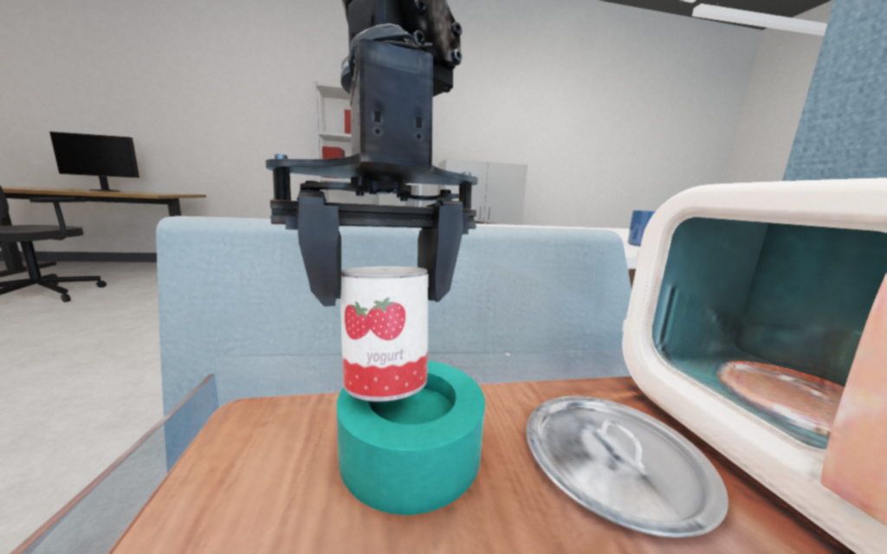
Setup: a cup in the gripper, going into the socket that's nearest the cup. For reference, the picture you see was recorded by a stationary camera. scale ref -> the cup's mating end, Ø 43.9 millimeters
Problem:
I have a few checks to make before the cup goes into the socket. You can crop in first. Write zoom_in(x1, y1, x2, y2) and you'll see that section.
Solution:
zoom_in(290, 240, 510, 460)
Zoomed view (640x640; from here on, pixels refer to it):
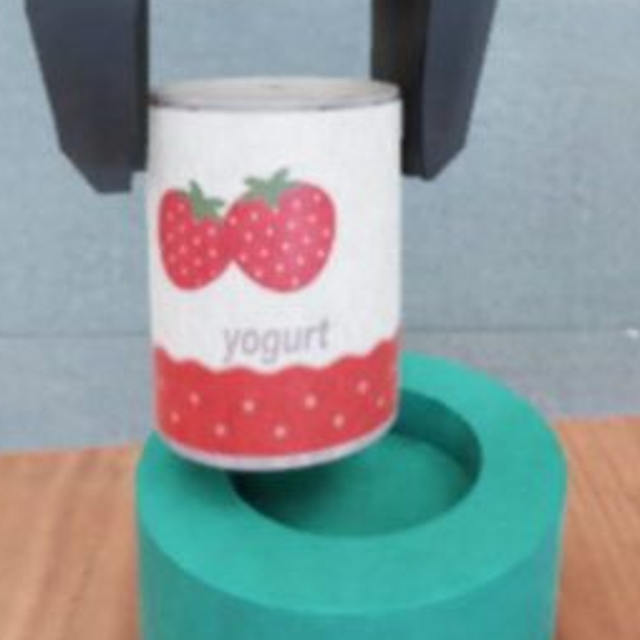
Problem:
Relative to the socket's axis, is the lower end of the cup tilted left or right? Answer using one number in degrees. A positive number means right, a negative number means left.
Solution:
1.4
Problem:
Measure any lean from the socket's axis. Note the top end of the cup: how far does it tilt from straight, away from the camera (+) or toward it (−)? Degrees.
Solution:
7.6°
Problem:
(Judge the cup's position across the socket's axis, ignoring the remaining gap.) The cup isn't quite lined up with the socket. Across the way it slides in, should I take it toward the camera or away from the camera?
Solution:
toward
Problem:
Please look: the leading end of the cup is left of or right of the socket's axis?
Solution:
left
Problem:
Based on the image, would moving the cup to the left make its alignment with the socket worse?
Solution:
Yes
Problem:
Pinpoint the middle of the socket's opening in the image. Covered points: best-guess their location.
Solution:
[356, 450]
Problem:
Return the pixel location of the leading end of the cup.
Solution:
[279, 413]
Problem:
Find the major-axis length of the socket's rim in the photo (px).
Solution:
257
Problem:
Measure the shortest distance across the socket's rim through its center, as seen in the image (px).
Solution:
153
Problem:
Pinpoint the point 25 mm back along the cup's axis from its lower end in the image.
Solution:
[277, 281]
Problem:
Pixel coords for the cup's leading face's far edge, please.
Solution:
[285, 367]
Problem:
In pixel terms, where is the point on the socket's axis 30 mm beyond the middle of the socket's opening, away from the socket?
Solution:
[360, 300]
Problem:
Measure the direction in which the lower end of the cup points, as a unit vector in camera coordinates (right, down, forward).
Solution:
[-0.01, 0.99, 0.12]
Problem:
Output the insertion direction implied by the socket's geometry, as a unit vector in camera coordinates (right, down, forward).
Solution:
[-0.05, 0.97, 0.24]
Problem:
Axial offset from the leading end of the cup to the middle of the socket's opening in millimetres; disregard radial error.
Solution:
5.7 mm
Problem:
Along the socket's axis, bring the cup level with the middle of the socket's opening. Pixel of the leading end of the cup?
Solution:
[279, 440]
